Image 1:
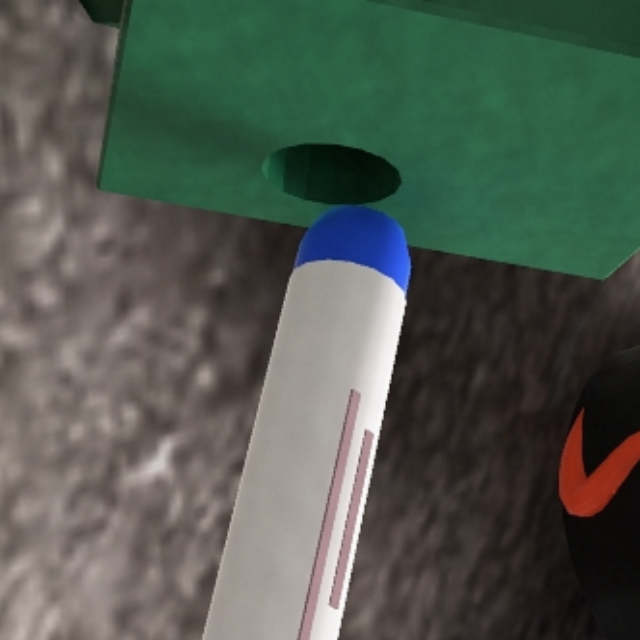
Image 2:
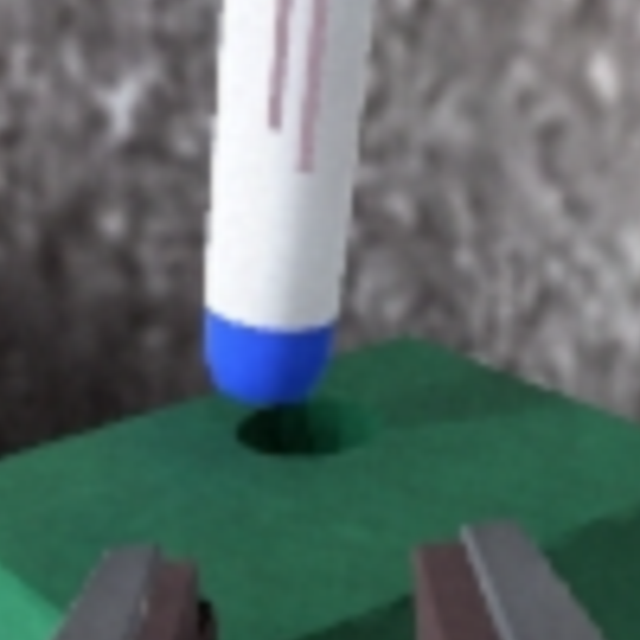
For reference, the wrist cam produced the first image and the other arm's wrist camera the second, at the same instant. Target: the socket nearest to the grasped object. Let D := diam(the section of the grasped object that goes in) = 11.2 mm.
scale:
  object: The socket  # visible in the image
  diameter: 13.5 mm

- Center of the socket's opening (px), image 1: [331, 175]
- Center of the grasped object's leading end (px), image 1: [364, 215]
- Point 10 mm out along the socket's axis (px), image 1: [322, 271]
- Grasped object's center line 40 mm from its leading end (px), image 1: [278, 600]
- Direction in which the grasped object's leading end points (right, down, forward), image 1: [0.19, -0.90, 0.40]
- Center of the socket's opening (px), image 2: [309, 427]
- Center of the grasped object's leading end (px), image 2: [262, 403]
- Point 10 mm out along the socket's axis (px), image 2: [301, 316]
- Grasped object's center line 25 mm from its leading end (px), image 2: [290, 100]
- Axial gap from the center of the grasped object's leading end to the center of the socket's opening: 3 mm
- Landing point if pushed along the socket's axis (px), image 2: [265, 434]
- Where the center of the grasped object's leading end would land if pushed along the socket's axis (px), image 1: [367, 188]
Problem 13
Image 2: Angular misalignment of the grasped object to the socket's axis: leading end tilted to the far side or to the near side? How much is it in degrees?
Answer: Far side, 1°
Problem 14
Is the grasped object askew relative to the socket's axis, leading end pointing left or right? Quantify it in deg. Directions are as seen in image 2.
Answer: Left, 10°
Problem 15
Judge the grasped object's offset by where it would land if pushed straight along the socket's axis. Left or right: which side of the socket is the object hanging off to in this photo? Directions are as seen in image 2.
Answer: left
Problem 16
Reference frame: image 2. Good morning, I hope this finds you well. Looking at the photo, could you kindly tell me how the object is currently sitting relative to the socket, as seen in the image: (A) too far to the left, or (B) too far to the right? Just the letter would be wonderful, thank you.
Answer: A
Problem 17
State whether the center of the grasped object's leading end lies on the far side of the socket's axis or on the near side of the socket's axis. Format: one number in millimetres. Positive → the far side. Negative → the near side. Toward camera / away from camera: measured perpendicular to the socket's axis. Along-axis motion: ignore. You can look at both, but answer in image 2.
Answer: -1
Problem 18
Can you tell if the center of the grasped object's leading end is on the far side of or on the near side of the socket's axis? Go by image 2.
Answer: Near side
